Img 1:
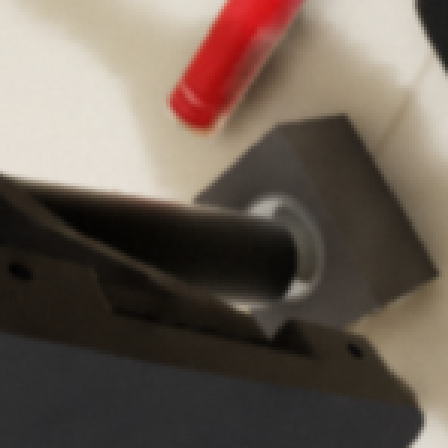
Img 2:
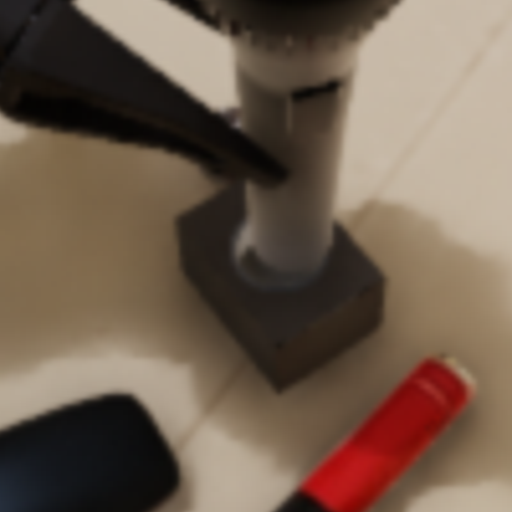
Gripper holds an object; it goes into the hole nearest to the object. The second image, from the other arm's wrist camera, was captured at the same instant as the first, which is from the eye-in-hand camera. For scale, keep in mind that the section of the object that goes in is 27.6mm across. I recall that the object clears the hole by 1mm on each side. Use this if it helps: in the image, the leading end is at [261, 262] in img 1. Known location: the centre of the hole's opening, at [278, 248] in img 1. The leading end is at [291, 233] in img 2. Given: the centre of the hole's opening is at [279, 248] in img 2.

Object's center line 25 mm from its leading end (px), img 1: [208, 257]
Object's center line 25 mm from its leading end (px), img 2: [291, 213]
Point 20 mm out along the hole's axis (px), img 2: [279, 219]
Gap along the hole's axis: 3.9 mm
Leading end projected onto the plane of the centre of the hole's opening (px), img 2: [291, 238]
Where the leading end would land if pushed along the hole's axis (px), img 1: [268, 259]
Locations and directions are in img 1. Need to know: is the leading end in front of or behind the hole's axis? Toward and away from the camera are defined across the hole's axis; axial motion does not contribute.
Behind
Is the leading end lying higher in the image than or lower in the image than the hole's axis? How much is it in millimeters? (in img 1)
2.2 mm lower
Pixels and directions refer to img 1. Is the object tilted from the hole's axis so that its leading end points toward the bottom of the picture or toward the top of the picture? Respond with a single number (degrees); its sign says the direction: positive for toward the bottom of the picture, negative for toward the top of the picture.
+14.2
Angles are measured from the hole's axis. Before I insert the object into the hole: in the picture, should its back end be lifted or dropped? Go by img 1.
Dropped
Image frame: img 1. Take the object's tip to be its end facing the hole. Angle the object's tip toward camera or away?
toward
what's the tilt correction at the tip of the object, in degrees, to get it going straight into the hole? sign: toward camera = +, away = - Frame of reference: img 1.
+5.8°
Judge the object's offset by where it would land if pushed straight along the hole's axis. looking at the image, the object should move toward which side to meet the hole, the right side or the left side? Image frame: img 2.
the left side
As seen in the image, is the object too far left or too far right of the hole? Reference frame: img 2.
Too far right
